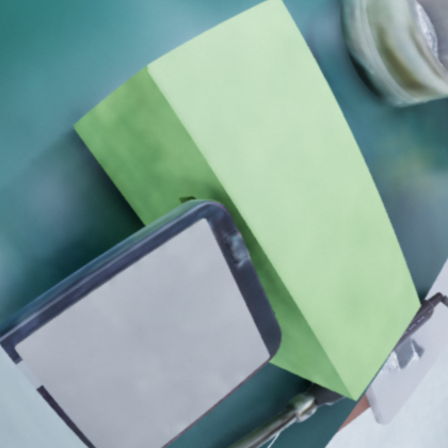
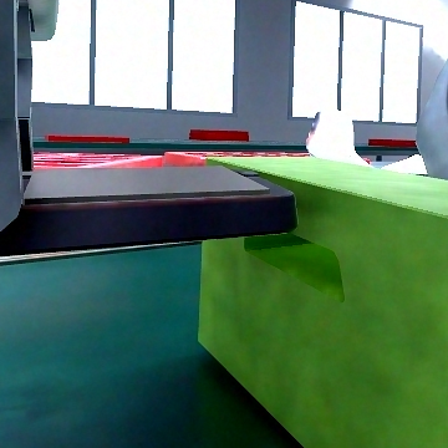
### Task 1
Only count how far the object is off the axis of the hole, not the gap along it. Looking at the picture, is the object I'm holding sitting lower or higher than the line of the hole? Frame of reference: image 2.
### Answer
higher
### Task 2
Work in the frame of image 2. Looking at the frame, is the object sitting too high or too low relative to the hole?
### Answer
Too high
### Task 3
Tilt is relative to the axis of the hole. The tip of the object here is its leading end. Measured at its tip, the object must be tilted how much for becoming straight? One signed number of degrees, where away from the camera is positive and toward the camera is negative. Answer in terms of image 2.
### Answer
+9°
